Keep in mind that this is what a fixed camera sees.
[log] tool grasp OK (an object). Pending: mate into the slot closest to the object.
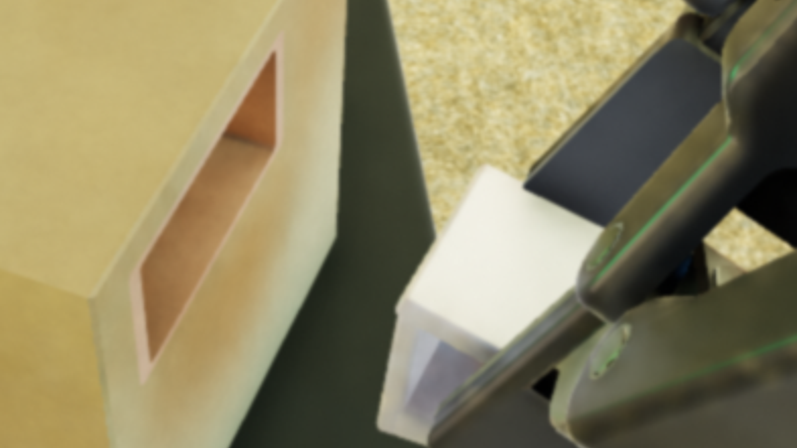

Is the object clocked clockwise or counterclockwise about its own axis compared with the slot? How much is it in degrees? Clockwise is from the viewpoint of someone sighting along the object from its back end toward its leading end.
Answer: Clockwise, 21°

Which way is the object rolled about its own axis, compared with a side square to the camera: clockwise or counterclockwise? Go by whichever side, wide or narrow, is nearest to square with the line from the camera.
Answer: Counterclockwise

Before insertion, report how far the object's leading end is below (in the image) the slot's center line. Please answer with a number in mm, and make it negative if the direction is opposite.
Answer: 2

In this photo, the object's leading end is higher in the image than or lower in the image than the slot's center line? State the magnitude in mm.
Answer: Lower, 2 mm

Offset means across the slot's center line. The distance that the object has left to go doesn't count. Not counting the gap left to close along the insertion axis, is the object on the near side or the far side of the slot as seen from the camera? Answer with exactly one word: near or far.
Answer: far

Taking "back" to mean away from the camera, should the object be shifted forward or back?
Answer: forward

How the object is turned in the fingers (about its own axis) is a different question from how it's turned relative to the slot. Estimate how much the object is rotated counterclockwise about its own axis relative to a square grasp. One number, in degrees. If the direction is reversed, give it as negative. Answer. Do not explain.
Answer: -16
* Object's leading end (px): (428, 285)
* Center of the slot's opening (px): (214, 201)
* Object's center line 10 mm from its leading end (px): (501, 307)
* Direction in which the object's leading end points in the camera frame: [-0.92, -0.27, 0.28]
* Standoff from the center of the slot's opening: 31 mm
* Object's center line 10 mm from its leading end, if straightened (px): (501, 308)
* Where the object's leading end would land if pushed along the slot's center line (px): (216, 219)
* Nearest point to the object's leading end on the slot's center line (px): (430, 268)
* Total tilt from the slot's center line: 1°
